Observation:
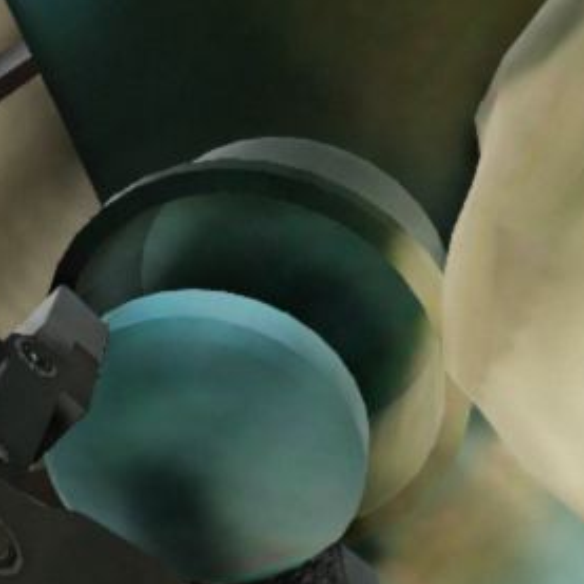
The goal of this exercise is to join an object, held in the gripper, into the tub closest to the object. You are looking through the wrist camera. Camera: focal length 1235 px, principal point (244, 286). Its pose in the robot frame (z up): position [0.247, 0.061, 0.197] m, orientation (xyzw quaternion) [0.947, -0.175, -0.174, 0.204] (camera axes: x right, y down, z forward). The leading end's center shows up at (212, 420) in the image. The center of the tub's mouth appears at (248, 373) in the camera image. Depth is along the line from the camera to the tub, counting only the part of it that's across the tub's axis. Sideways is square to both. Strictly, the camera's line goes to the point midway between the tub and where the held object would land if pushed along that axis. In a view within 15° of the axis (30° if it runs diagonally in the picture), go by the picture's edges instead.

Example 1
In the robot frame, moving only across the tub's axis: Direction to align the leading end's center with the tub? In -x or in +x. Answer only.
-x
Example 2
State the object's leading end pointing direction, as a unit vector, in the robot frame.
[-0.09, 0.06, -0.99]
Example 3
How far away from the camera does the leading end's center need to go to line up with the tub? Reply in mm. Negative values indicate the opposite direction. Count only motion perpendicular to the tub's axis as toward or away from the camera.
+9.8
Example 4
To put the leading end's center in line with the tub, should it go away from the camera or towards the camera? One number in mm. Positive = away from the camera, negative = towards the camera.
+9.8
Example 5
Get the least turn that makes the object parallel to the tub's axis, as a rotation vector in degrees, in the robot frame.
[-4, -5, 0]
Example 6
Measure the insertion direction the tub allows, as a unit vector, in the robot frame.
[0.00, 0.00, -1.00]
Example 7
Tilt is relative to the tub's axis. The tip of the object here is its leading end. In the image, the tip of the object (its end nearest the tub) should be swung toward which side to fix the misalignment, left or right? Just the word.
right
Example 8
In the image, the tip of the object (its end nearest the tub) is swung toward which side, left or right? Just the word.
left
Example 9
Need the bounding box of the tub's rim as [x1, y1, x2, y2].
[66, 193, 445, 530]
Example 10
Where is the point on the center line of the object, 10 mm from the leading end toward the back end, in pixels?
(199, 463)
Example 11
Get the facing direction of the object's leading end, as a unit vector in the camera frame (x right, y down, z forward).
[0.16, -0.48, 0.86]
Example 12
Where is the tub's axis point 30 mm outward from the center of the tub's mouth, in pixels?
(194, 480)
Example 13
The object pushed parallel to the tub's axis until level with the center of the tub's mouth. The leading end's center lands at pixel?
(262, 323)
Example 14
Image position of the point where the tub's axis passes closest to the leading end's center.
(197, 474)
